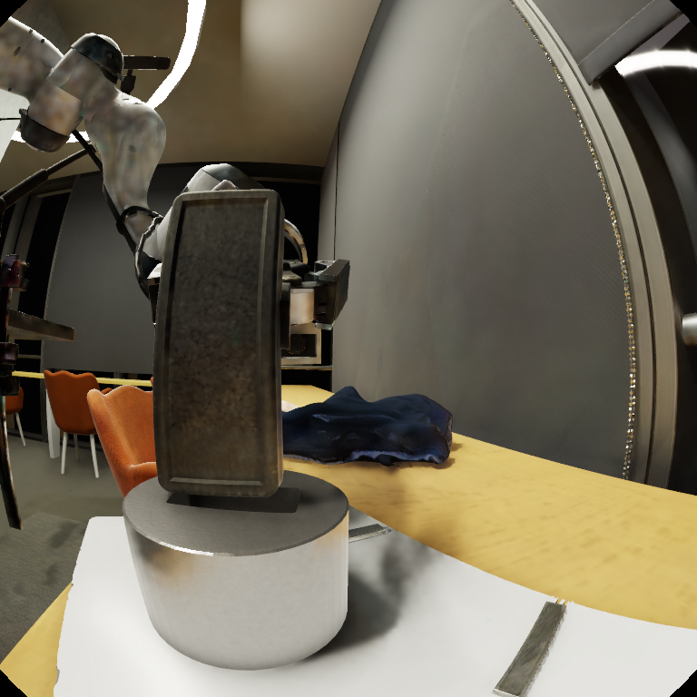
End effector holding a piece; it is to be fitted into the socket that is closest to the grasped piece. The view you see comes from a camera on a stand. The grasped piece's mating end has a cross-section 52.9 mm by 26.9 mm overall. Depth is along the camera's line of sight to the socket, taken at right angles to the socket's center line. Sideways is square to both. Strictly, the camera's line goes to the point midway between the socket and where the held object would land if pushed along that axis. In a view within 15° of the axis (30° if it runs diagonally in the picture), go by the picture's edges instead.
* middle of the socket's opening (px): (234, 496)
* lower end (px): (223, 489)
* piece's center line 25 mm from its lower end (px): (220, 432)
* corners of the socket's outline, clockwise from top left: (162, 502), (186, 480), (300, 487), (299, 513)
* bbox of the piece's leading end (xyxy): [162, 478, 278, 500]
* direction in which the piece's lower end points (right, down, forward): [0.02, 0.99, -0.11]
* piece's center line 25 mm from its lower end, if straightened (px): (220, 432)
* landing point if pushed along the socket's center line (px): (224, 493)
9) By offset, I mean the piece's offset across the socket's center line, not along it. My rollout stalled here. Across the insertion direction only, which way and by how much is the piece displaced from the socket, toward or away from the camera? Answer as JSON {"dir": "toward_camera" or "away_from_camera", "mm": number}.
{"dir": "away_from_camera", "mm": 4.2}
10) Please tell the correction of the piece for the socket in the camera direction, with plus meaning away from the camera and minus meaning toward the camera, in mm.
-4.2 mm
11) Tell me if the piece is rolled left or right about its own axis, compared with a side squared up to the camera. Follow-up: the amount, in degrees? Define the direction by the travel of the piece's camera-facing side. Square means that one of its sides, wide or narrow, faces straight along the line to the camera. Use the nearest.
14° left
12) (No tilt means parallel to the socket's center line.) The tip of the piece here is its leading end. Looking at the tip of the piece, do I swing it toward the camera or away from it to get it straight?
Away
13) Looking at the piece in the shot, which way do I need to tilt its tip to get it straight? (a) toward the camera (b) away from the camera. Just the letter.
b
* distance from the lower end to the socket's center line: 6.2 mm
